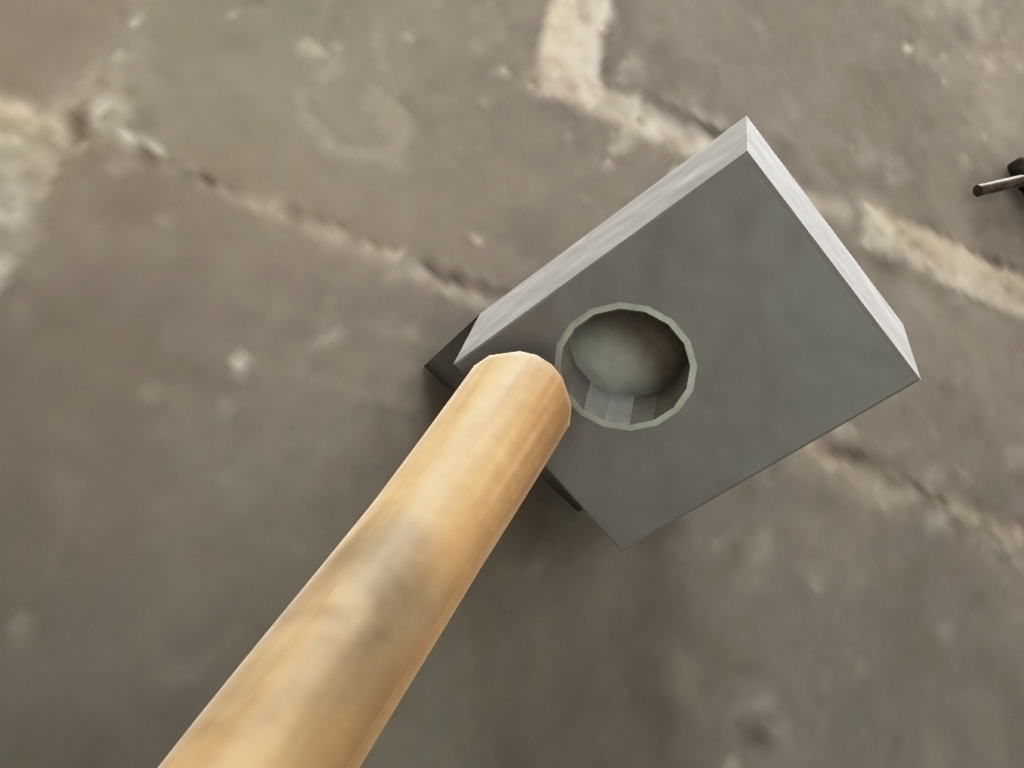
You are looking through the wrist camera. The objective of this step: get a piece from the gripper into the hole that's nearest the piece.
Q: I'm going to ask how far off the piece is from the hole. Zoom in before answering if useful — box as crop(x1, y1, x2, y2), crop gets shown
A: crop(240, 198, 810, 768)
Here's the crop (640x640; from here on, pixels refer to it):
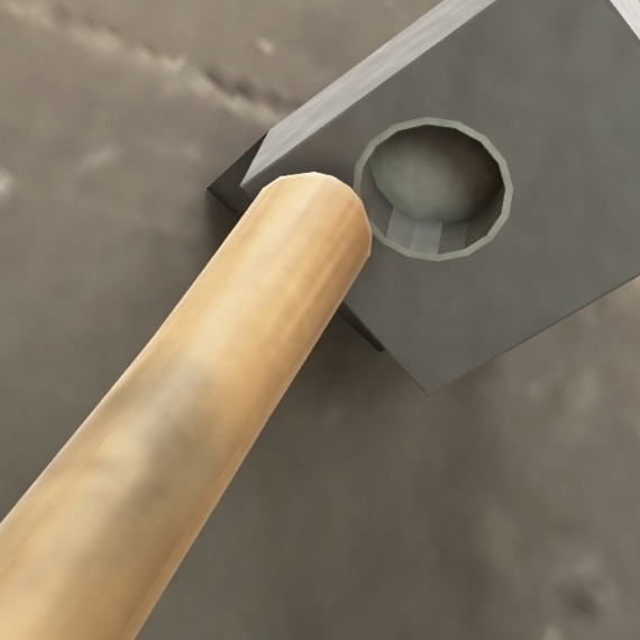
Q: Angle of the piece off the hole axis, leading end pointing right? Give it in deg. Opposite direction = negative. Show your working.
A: Leading end at [320, 215]
50 mm back along its center line: [241, 345]
If it were straight, that would be at [274, 335]
The difference has a component of 29.6 px left
At about 5.26 px/mm, that's 29.6 / 5.26 = 5.6 mm
Its tail end leans asin(5.6 / 50) = 6° that way, so its leading end points right
=> +6
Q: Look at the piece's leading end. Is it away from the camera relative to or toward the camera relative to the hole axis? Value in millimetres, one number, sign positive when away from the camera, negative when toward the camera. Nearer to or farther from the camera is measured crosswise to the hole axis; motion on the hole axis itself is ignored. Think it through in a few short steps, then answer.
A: Leading end at [320, 215], hole at [431, 190]
Gap along the axis ≈ 4.3 mm
Pushed straight in, it lands at [323, 206]
Its miss has a component of 45.4 px away from the camera
Scale that way ≈ 3.95 px/mm
Offset = 45.4 / 3.95 = 11.5 mm
=> +11.5
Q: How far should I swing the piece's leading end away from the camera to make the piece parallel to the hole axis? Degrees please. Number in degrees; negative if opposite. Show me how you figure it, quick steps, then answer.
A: Leading end at [320, 215]
50 mm back along its center line: [241, 345]
If it were straight, that would be at [274, 335]
The difference has a component of 20.3 px away from the camera
At about 4.32 px/mm, that's 20.3 / 4.32 = 4.7 mm
Its tail end leans asin(4.7 / 50) = 5° that way, so its leading end points toward the camera
=> +5
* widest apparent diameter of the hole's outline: 146 px
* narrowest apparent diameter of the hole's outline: 128 px
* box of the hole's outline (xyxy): [360, 125, 504, 253]
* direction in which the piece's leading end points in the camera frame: [0.31, -0.49, 0.81]
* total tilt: 8°
